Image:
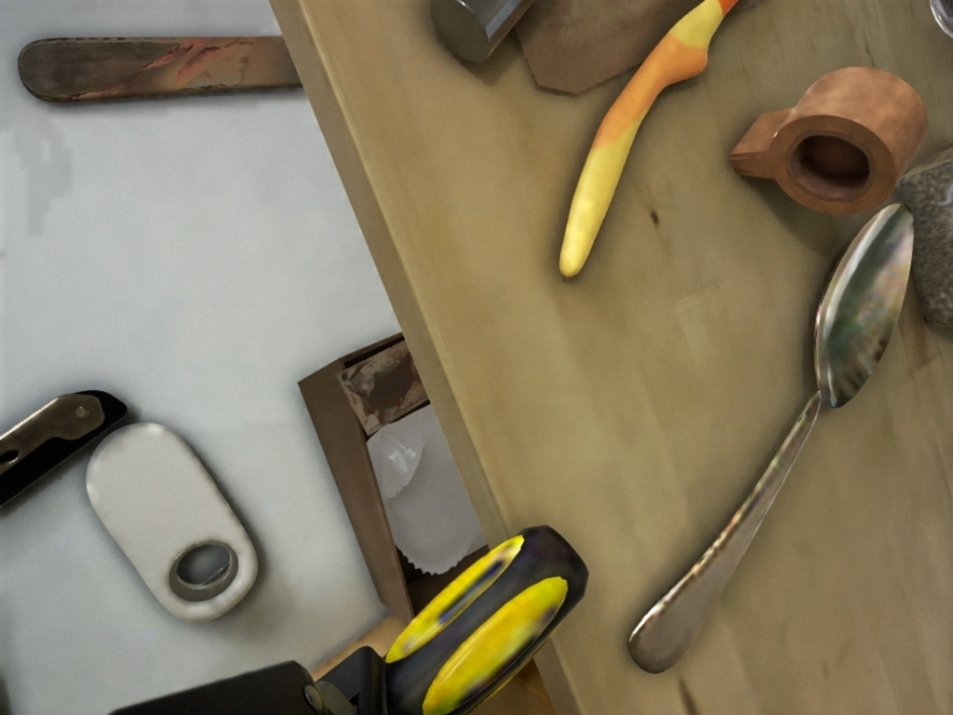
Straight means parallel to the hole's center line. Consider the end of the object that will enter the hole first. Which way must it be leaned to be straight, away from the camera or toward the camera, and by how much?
Toward the camera, 1.6°
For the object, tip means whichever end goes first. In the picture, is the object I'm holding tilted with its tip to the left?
No
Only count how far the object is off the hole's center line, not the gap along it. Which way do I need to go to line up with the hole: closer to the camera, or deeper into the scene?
Closer to the camera.
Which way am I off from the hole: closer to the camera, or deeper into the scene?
Deeper into the scene.
